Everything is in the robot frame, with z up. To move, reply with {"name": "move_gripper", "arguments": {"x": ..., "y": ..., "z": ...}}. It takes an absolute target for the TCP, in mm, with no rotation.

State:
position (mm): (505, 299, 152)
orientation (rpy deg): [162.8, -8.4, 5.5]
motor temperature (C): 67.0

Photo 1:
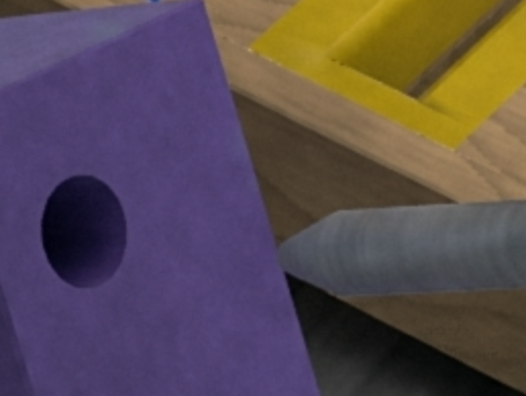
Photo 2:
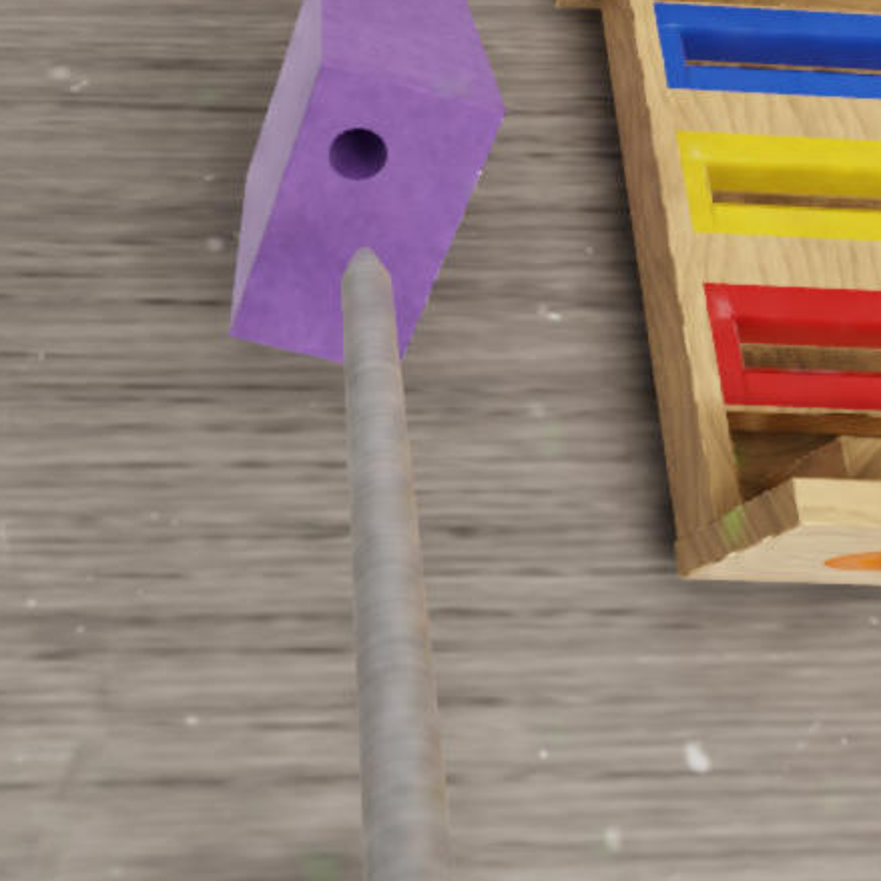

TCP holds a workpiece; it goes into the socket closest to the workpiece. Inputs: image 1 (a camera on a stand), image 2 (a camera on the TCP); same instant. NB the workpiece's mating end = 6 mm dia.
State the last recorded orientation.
[162.8, -8.4, 5.5]
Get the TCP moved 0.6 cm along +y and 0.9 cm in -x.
{"name": "move_gripper", "arguments": {"x": 496, "y": 305, "z": 152}}
